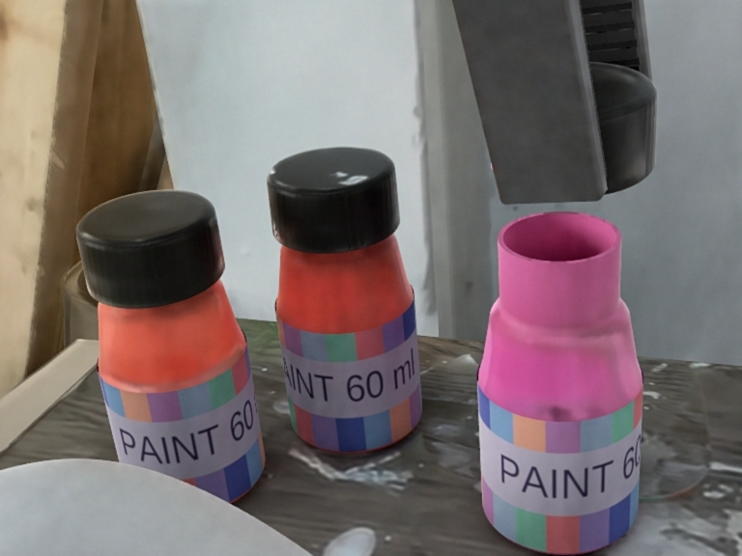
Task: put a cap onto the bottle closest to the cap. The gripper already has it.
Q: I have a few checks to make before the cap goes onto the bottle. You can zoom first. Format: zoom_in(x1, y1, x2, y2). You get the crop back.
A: zoom_in(450, 90, 730, 370)
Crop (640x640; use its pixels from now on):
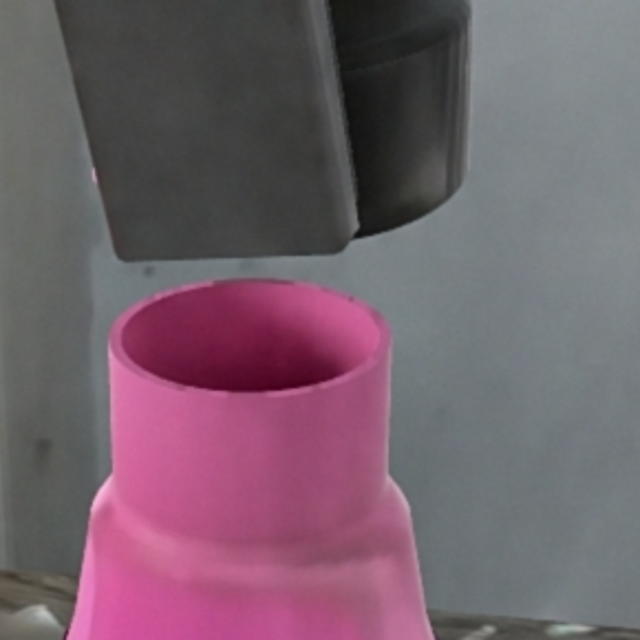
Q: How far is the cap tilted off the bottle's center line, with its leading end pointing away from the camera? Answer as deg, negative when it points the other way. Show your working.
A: If it were straight, the cap would be seen about 69° from end-on
It's seen about 65° from end-on
Its back end leans 69 - 65 = 4° towards the camera, so its leading end points away from the camera
=> +4
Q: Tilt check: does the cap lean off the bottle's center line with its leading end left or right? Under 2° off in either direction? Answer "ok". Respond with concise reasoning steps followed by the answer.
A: Leading end at [278, 166]
10 mm back along its center line: [278, 69]
If it were straight, that would be at [279, 67]
The difference has a component of 1.0 px left
At about 10.78 px/mm, that's 1.0 / 10.78 = 0.1 mm
Its back end leans asin(0.1 / 10) = 1° that way, so its leading end points right
=> ok
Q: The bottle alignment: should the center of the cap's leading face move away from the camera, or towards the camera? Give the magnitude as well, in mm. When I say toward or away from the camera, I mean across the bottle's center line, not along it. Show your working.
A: Leading end at [278, 166], bottle at [248, 335]
Gap along the axis ≈ 18.5 mm
Pushed straight on, it lands at [277, 340]
Its miss has a component of 5.2 px towards the camera
Scale that way ≈ 4.29 px/mm
Offset = 5.2 / 4.29 = 1.2 mm
=> 1.2 mm away
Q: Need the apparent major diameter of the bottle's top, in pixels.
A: 284
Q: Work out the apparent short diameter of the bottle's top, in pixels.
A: 120
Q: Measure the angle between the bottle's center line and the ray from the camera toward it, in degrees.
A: 65
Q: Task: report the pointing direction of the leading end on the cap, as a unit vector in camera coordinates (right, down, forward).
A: [0.10, 0.86, 0.50]
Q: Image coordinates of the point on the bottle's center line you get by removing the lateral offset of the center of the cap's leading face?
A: [248, 162]
